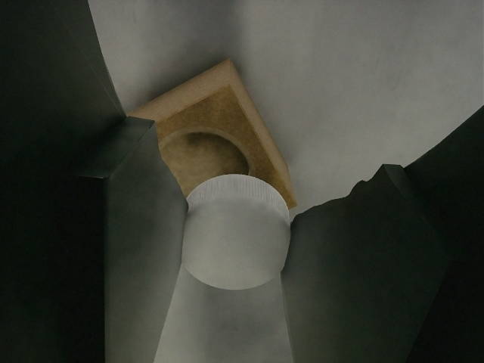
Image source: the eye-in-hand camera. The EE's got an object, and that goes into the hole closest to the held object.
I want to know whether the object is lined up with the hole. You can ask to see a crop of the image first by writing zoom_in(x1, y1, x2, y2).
zoom_in(80, 60, 330, 310)
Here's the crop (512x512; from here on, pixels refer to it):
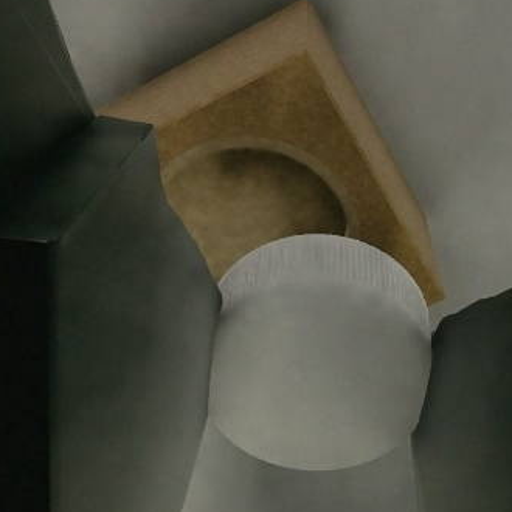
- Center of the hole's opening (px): (249, 239)
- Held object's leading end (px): (317, 330)
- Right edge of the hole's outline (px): (348, 245)
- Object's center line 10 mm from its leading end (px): (316, 380)
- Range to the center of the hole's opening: 12.5 cm
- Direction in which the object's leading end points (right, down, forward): [0.00, -0.50, 0.87]

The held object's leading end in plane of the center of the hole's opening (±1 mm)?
No
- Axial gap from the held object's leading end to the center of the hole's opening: 20 mm
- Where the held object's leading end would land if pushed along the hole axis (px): (317, 251)
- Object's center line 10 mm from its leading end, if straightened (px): (318, 380)
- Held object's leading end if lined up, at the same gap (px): (239, 317)

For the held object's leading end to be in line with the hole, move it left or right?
Left

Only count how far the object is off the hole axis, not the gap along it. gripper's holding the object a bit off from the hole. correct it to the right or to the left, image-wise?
to the left

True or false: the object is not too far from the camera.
False

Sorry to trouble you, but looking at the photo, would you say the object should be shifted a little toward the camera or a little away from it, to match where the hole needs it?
toward

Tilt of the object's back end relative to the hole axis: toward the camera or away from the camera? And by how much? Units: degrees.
0°
